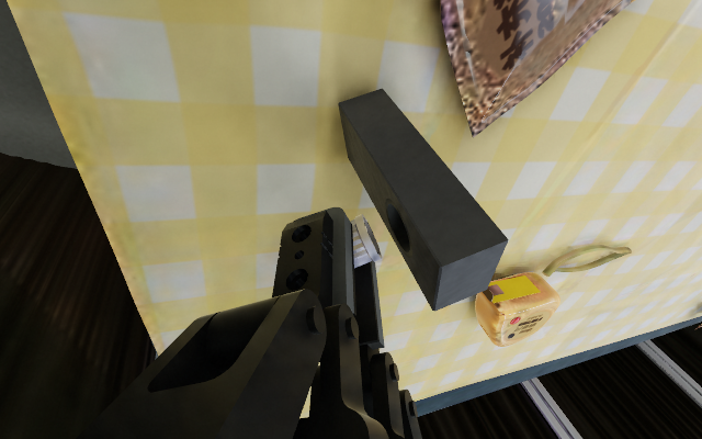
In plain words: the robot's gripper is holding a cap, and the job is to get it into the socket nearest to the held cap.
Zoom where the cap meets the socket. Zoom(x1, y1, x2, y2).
zoom(330, 190, 440, 300)
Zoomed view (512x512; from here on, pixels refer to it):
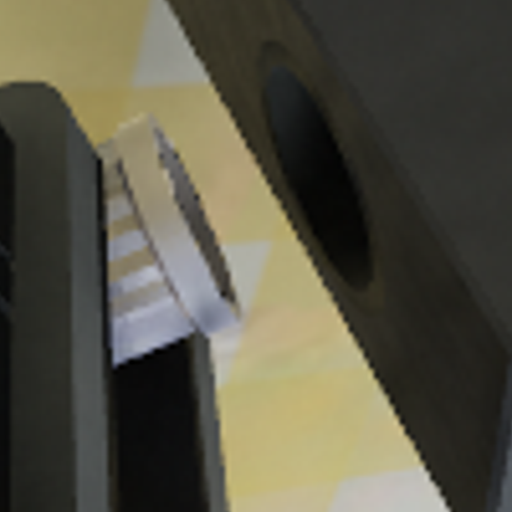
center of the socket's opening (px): (317, 178)
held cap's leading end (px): (195, 216)
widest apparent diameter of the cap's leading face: 229 px
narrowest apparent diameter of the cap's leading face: 23 px
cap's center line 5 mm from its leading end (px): (135, 243)
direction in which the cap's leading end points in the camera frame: [0.90, -0.41, -0.14]
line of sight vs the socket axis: 76°

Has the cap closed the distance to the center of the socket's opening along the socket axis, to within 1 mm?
no
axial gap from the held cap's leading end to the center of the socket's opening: 9.3 mm
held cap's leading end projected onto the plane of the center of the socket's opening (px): (309, 173)
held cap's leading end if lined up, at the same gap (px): (202, 222)

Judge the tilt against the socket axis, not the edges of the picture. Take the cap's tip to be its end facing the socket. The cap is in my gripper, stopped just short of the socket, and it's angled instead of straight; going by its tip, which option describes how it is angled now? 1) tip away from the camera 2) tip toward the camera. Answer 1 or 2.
2

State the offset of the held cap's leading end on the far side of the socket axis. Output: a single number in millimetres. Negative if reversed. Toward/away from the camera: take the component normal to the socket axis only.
1.8
